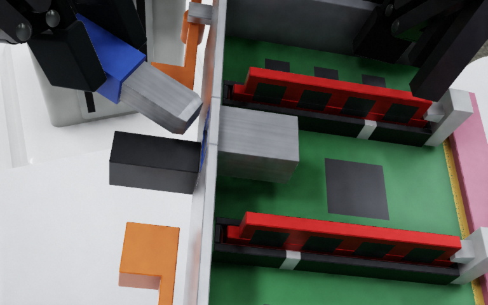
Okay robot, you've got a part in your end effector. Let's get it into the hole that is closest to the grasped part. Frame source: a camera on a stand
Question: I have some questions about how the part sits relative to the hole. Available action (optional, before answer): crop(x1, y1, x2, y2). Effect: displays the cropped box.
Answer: crop(60, 0, 280, 220)
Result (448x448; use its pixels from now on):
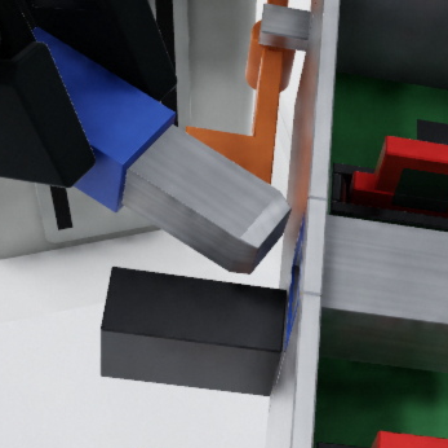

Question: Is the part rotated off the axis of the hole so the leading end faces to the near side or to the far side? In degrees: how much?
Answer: Near side, 14 degrees

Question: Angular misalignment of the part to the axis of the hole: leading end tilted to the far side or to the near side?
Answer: Near side

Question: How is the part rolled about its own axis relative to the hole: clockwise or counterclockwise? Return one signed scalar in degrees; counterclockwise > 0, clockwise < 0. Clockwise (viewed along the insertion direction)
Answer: 1

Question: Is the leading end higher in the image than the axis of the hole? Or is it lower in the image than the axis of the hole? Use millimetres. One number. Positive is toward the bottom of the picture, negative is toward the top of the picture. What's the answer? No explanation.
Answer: -6

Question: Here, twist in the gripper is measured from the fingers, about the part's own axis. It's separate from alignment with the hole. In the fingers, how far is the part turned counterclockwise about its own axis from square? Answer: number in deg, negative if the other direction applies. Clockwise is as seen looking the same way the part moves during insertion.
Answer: 0

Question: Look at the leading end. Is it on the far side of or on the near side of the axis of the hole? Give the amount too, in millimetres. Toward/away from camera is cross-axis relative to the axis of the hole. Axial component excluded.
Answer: Unclear from this view: somewhere between 2 mm to the near side and 8 mm to the far side. A closer look or another angle would help.
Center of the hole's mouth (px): [295, 282]
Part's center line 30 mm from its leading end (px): [108, 139]
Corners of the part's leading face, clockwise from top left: [295, 204], [284, 234], [247, 279], [257, 249]
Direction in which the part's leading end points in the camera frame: [0.85, 0.53, -0.06]
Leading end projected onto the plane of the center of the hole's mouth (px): [298, 246]
